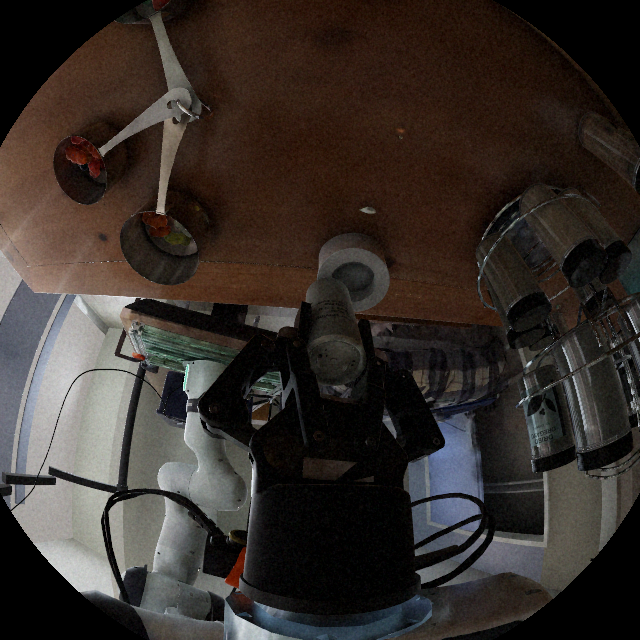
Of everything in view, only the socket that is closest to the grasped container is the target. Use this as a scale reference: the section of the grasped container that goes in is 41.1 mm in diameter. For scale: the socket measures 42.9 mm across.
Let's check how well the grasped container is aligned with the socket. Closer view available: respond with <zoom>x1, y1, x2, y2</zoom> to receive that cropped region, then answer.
<zoom>250, 200, 440, 390</zoom>
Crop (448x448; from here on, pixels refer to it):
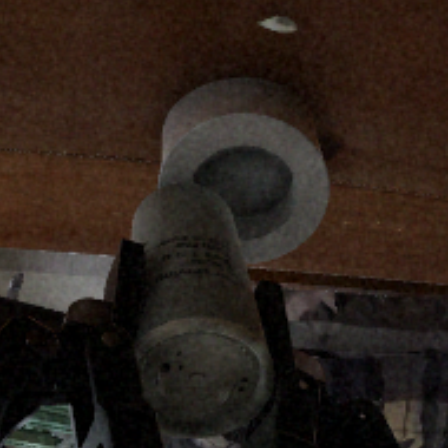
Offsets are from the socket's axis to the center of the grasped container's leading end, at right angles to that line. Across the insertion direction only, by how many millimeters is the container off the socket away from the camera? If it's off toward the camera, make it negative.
+14.1 mm
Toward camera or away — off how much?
14.1 mm away from the camera.
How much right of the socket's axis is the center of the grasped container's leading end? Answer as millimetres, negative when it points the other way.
-23.7
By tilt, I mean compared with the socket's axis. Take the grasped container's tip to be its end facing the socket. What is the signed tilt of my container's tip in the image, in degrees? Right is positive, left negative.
-6°
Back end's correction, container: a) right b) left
b
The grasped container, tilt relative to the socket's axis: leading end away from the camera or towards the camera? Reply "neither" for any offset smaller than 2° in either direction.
away
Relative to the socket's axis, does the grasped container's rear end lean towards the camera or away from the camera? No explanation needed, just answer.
towards
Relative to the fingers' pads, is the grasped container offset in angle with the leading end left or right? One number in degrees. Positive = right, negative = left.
1
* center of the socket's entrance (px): (243, 194)
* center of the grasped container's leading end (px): (182, 228)
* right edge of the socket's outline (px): (297, 197)
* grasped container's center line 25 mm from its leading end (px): (186, 258)
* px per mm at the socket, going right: 2.5
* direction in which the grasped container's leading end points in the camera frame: [-0.02, -0.52, 0.85]
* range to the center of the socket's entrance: 23.5 cm
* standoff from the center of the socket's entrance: 4.6 mm
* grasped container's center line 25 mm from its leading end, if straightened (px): (178, 265)
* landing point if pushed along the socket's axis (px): (183, 222)
